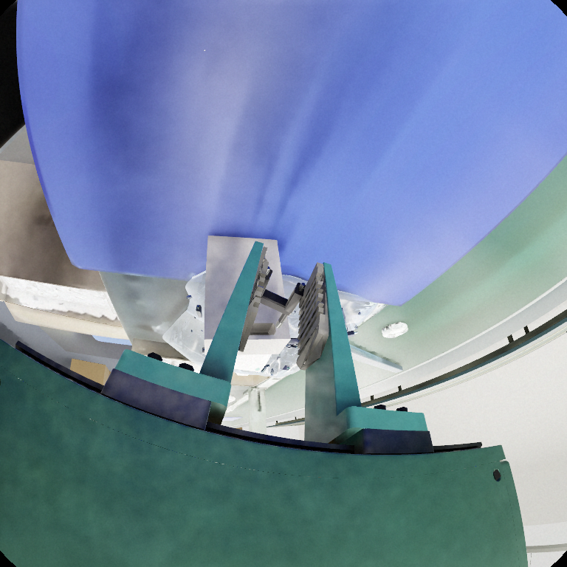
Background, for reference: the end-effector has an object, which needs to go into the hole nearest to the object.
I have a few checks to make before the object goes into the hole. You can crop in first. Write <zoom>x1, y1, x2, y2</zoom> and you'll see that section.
<zoom>220, 260, 320, 360</zoom>
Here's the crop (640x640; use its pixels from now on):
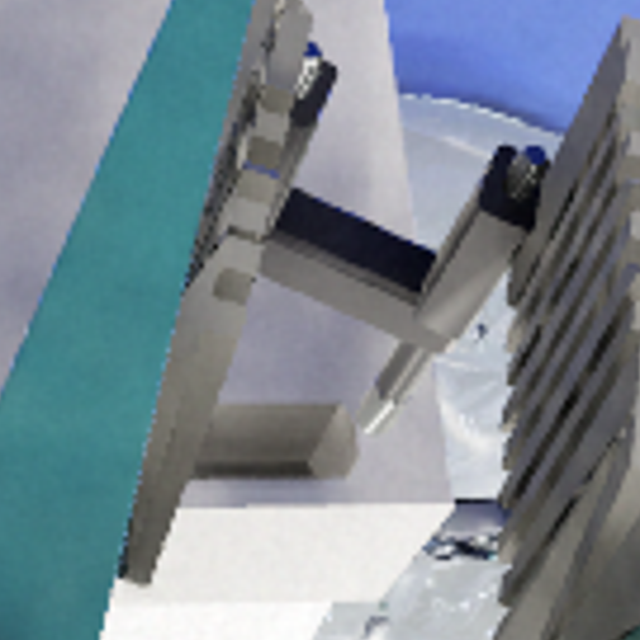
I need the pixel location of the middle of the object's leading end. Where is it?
(284, 384)
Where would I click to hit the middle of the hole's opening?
(232, 440)
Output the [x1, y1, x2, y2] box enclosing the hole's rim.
[102, 402, 358, 479]
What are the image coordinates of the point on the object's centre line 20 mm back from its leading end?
(331, 288)
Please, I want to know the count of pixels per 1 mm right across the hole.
9.4
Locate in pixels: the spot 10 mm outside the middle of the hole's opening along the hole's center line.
(248, 403)
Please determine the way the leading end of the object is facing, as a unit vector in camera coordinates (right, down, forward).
[-0.27, 0.54, 0.80]
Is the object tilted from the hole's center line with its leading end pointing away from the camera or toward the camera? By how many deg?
1° toward
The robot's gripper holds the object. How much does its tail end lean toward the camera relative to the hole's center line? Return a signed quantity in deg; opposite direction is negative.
-1
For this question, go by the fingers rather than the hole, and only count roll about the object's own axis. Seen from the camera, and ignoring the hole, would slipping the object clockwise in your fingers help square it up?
No
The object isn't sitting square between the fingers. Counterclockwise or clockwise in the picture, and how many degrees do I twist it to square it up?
Counterclockwise, 11°
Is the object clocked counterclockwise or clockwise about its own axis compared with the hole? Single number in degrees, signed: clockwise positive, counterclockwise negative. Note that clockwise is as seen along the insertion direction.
27
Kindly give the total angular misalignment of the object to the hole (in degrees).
2
